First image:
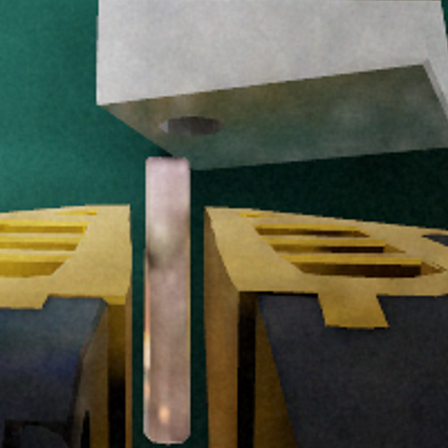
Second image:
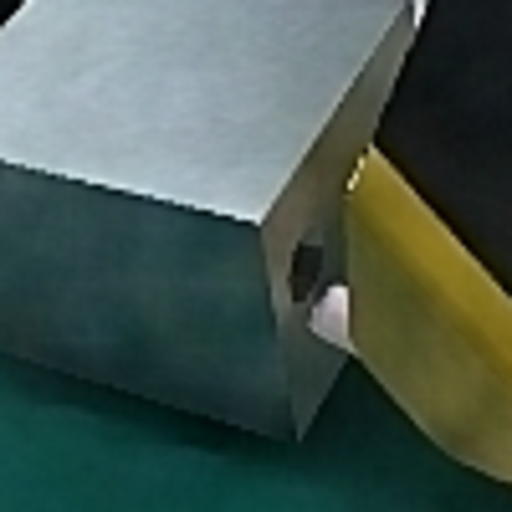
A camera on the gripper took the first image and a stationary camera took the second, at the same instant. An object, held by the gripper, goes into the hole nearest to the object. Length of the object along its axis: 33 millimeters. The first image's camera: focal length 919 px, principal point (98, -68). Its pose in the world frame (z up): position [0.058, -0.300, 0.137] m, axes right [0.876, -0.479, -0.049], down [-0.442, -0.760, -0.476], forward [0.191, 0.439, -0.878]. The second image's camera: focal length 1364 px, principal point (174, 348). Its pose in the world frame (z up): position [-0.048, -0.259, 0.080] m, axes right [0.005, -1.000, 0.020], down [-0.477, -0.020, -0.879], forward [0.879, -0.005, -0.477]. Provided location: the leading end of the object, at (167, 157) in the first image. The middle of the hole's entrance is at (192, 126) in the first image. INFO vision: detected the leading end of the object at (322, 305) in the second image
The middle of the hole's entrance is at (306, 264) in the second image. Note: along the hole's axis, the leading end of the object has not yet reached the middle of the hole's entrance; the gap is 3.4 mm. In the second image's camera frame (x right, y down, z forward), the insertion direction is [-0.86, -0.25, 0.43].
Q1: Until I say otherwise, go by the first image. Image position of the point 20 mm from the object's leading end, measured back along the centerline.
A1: (167, 323)
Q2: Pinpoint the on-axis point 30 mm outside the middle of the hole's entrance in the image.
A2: (199, 385)
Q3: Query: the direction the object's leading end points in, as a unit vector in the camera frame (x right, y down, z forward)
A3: [0.02, -0.97, 0.23]
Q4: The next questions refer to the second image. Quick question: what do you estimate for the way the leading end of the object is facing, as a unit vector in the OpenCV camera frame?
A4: [-0.83, -0.48, 0.31]
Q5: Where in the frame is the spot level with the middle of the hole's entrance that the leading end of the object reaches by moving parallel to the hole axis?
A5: (291, 297)
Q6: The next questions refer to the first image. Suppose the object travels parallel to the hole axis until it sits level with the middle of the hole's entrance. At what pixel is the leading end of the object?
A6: (167, 132)
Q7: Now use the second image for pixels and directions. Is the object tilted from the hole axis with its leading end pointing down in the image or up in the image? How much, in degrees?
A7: 13.4° up
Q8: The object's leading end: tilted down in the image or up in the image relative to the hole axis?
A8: Up
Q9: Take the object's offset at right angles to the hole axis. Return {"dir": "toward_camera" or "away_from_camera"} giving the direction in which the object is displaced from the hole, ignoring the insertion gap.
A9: {"dir": "toward_camera"}
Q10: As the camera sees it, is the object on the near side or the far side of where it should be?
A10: the near side
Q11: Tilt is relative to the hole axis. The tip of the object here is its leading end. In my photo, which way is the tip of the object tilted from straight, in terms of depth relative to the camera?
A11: Toward the camera
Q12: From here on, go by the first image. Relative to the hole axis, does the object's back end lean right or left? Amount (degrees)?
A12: 1.1° left
